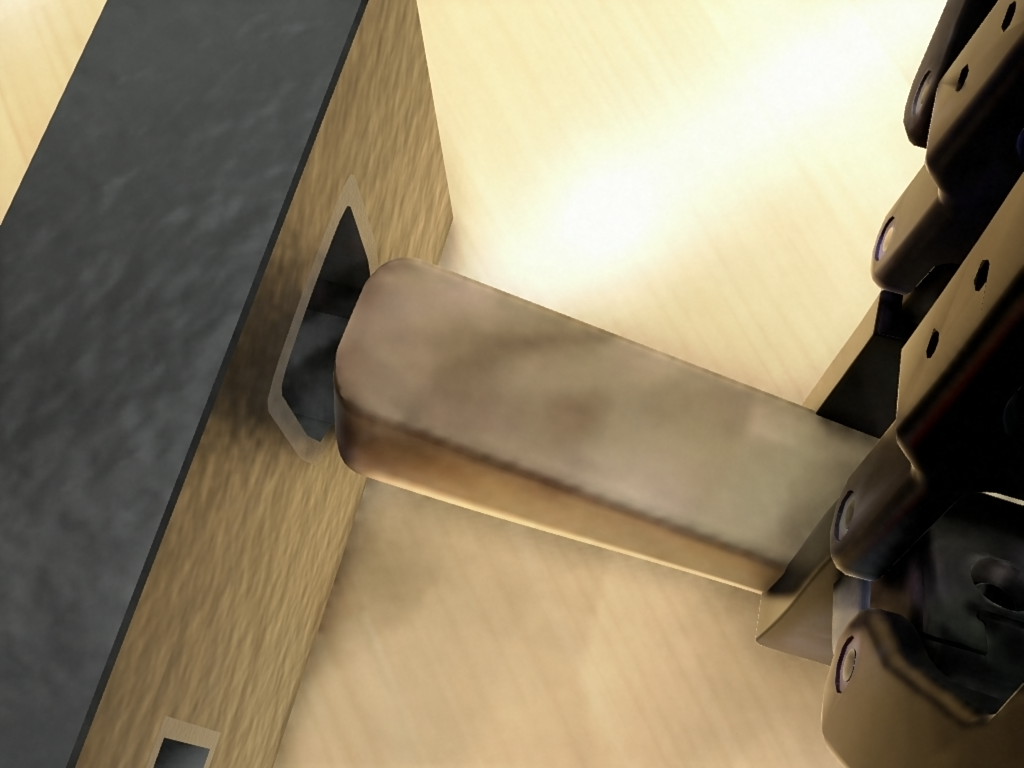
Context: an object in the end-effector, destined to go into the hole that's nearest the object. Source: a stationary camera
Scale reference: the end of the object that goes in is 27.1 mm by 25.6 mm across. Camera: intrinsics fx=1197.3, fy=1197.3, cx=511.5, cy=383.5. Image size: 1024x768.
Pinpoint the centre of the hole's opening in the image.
(333, 334)
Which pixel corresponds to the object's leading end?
(347, 362)
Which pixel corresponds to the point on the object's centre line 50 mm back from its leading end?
(692, 461)
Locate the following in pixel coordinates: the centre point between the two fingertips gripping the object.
(844, 543)
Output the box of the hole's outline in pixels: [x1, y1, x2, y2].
[281, 209, 372, 439]
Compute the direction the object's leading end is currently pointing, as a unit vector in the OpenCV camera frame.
[-0.96, -0.27, 0.07]
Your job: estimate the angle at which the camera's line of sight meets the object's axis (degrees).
78.2°
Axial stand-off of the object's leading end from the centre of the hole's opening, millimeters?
1.1 mm
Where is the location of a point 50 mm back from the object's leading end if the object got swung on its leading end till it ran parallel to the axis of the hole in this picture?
(696, 449)
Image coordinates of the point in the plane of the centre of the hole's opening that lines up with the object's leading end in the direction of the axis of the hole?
(340, 360)
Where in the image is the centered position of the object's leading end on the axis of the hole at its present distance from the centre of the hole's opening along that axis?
(341, 336)
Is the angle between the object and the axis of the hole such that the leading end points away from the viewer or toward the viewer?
Toward
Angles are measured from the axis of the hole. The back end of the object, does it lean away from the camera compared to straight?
Yes
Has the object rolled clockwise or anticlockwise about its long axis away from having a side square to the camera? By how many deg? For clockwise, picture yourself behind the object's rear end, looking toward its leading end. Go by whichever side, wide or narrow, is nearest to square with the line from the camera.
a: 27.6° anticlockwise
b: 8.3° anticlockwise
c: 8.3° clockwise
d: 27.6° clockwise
d
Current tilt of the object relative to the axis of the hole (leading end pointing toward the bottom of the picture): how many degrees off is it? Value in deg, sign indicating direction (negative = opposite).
-2.1
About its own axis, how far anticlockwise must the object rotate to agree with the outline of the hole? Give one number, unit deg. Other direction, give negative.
9.5
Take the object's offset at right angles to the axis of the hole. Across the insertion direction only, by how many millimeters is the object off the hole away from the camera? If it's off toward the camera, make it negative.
+6.5 mm
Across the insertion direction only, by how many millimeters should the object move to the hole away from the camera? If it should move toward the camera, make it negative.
-6.5 mm
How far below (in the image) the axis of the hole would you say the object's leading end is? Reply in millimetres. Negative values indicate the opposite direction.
3.3
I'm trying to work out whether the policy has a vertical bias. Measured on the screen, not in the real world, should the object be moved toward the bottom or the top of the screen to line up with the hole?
Top
